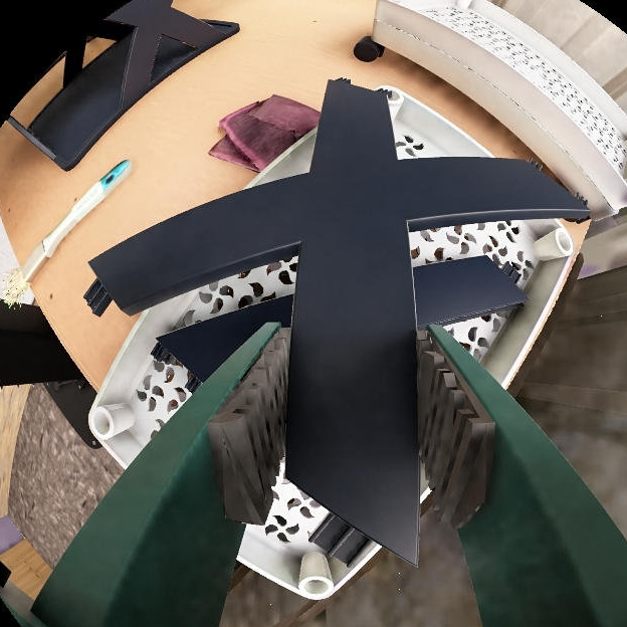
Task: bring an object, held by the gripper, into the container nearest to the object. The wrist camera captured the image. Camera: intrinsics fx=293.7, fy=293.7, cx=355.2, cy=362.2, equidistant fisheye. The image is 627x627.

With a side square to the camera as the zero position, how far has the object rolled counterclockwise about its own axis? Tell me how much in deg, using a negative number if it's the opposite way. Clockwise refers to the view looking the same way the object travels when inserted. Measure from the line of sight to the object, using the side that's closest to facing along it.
-36

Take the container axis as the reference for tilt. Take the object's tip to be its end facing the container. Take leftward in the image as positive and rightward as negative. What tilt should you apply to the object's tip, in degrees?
10°

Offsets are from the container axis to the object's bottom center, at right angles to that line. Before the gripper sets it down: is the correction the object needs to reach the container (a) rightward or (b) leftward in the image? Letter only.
a

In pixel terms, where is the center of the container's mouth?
(355, 310)

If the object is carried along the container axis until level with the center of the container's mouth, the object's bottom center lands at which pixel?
(343, 250)

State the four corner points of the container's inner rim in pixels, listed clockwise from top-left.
(386, 86), (574, 243), (319, 599), (88, 423)

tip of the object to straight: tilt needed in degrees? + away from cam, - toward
+12°

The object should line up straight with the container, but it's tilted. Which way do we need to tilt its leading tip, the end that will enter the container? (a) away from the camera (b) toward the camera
a

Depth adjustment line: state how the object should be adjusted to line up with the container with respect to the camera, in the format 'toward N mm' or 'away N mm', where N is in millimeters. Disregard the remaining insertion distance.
toward 25.6 mm

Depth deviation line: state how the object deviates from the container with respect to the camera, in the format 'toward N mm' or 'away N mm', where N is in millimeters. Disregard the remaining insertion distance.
away 25.6 mm

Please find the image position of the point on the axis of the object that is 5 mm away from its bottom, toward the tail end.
(354, 197)

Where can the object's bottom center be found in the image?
(353, 207)

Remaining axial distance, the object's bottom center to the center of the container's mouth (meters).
Unclear when looking along the axis: probably 0.0330 to 0.0470 m. A side view would settle it.

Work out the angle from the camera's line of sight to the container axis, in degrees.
12
